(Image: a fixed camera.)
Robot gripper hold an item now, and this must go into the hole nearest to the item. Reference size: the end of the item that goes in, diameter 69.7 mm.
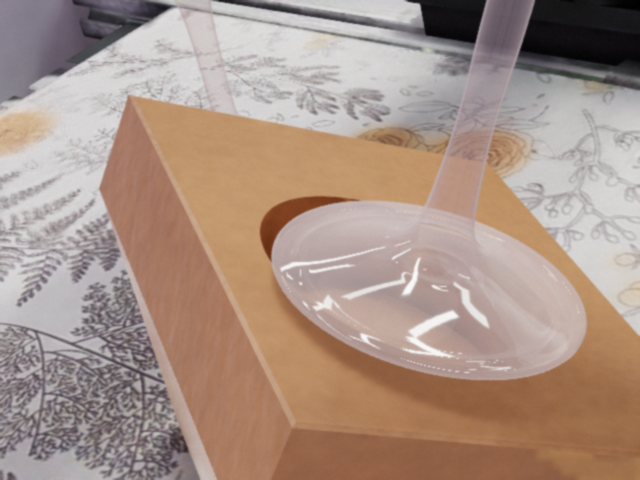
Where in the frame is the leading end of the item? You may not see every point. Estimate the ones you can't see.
(428, 287)

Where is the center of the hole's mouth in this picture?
(408, 275)

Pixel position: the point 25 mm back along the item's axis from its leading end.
(457, 187)

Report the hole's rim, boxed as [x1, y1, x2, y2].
[260, 196, 553, 367]

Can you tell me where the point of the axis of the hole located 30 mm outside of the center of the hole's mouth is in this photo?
(456, 163)

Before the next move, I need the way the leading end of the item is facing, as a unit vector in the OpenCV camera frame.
[-0.21, 0.86, 0.47]

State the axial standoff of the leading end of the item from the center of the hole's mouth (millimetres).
8

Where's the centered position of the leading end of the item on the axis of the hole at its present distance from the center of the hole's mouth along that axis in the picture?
(420, 246)

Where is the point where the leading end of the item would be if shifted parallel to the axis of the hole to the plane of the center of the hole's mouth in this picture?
(414, 318)

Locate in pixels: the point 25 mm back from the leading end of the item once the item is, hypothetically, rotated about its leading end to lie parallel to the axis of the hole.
(471, 188)

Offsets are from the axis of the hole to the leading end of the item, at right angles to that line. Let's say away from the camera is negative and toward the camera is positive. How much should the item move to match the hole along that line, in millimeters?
-19 mm

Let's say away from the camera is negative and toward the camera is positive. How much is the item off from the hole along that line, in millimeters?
+19 mm

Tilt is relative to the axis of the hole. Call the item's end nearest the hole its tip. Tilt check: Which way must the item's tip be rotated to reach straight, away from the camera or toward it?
The tip must be rotated 5° toward the camera.

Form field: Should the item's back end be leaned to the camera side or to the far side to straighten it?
The back end should be leaned 5° to the far side.
